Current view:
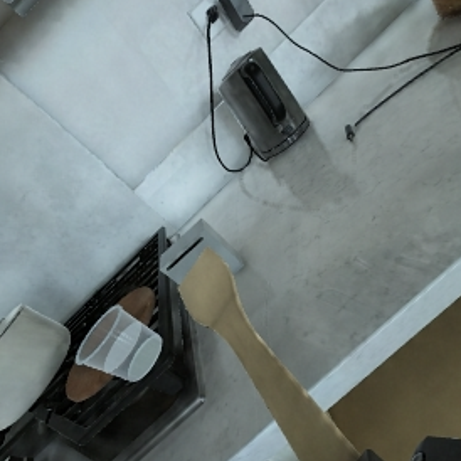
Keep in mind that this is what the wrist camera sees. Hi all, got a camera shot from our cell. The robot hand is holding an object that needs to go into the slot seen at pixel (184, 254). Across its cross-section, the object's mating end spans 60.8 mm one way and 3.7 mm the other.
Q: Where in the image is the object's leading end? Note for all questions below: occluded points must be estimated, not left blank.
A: (192, 267)
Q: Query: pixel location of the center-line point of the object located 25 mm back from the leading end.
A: (199, 276)
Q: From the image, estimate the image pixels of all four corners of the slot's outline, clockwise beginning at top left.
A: (168, 267), (199, 238), (201, 240), (170, 269)
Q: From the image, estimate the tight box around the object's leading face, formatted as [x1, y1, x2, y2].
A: [178, 246, 207, 287]
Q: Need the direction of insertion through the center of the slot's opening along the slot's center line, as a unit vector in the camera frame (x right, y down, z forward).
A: [-0.24, -0.45, 0.86]
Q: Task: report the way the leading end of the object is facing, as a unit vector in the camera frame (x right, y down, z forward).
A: [-0.45, -0.35, 0.82]
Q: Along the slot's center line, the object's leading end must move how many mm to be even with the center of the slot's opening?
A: Hard to tell from this far: about 67 to 108 mm. A closer look would settle it.
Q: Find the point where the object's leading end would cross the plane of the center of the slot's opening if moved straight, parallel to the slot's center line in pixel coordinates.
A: (189, 239)
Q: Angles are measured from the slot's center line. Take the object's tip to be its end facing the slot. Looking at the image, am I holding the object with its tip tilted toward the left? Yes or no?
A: Yes
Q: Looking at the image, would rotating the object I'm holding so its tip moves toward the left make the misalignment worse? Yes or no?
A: Yes
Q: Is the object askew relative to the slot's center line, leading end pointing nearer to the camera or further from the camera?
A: further
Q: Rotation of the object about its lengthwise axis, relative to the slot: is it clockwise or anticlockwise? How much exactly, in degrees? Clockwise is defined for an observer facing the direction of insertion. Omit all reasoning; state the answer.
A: anticlockwise, 9°
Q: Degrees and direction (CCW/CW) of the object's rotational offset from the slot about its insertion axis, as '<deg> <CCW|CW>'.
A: 9 CCW
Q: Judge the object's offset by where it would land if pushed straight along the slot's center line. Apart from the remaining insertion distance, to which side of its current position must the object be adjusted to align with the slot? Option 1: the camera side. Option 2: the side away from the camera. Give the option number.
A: 2
